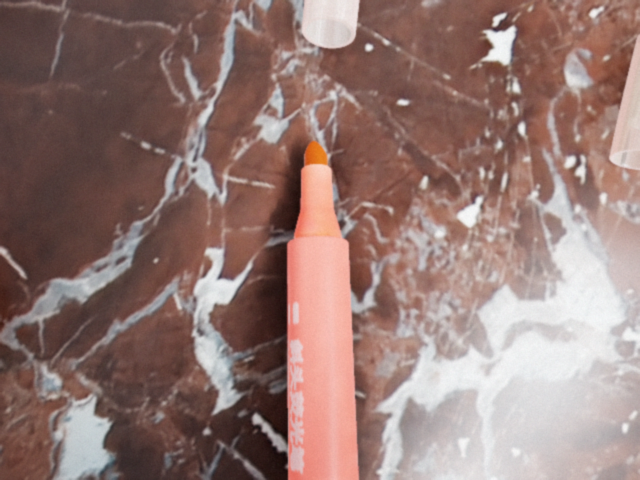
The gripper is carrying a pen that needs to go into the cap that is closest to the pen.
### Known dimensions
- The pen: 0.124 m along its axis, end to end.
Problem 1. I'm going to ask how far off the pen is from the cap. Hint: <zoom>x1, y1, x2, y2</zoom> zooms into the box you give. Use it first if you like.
<zoom>190, 0, 490, 300</zoom>
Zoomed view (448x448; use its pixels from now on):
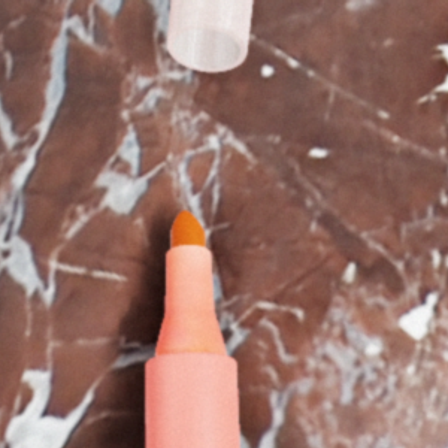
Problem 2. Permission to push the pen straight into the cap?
Not yet. Tilt the pen's back end 7° left and 10° away from the camera, pivoting on its leading end. Then push it straight in.
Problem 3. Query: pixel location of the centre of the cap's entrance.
(206, 50)
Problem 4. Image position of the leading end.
(187, 216)
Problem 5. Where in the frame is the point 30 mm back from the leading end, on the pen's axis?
(191, 386)
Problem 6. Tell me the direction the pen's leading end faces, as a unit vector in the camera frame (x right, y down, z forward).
[-0.02, -0.97, 0.25]
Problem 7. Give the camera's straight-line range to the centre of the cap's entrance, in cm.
12.1 cm
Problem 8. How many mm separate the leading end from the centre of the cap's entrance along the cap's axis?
30.3 mm
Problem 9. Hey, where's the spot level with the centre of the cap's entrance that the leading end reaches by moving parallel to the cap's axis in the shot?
(205, 50)
